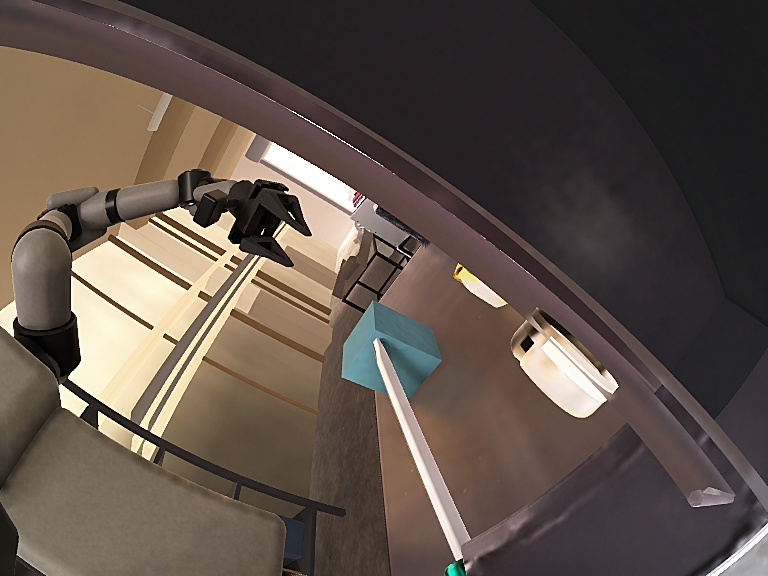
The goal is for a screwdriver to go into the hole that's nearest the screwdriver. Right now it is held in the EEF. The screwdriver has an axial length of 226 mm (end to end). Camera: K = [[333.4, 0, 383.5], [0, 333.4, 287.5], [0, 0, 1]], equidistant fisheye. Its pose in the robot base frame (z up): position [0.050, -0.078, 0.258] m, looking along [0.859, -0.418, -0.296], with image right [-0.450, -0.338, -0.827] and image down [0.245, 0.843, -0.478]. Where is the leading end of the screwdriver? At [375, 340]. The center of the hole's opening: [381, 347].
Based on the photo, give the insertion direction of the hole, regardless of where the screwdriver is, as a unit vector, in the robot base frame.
[0.68, -0.73, 0.00]
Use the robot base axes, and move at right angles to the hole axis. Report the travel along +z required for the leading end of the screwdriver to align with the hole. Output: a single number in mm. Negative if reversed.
-8.2
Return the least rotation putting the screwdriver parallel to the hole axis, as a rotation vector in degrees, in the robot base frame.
[5, 5, -6]
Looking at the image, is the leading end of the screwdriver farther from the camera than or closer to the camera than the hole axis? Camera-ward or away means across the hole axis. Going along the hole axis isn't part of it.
closer
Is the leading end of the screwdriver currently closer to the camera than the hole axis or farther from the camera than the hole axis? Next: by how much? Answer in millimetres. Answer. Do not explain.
8.9 mm closer
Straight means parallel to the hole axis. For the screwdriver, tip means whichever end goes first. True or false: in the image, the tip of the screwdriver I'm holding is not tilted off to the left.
False
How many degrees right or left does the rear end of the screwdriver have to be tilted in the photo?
9.5° left.
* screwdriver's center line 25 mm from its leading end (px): [384, 366]
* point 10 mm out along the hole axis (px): [382, 357]
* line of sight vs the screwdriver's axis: 36.5 degrees
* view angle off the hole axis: 36.9 degrees
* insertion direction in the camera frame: [-0.06, -0.45, 0.89]
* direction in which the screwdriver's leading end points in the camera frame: [-0.23, -0.43, 0.88]
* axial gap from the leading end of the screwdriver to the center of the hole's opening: 4.8 mm
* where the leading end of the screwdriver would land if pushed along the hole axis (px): [374, 336]
